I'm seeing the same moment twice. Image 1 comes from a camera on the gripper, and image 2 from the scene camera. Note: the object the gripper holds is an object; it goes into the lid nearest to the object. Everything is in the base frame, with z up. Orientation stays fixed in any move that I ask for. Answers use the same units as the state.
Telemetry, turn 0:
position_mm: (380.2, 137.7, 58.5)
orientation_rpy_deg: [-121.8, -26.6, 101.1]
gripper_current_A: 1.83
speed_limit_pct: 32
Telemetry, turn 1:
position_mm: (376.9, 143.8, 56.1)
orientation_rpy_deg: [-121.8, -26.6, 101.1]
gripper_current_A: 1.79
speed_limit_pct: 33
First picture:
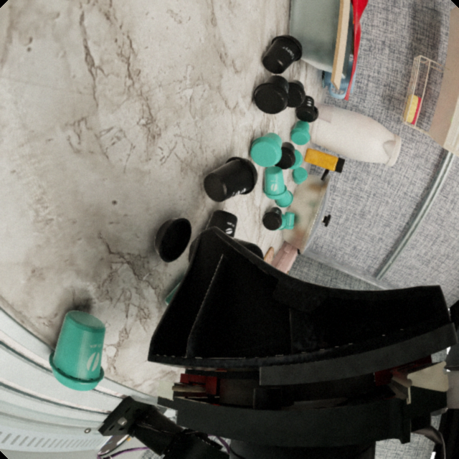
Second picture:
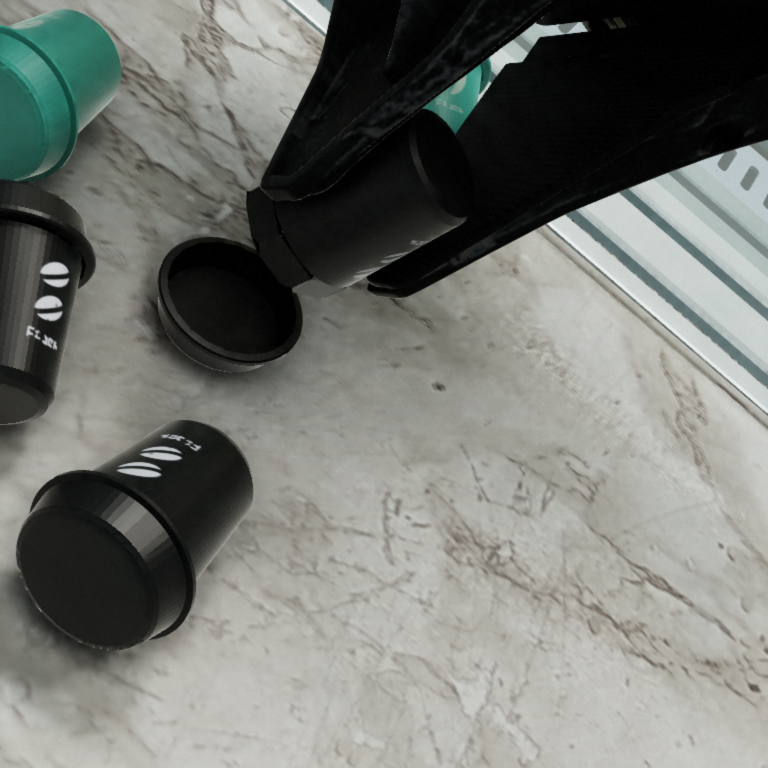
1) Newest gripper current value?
1.79 A

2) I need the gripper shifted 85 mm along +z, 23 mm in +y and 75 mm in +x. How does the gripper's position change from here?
(75.0, 23.0, 85.0)
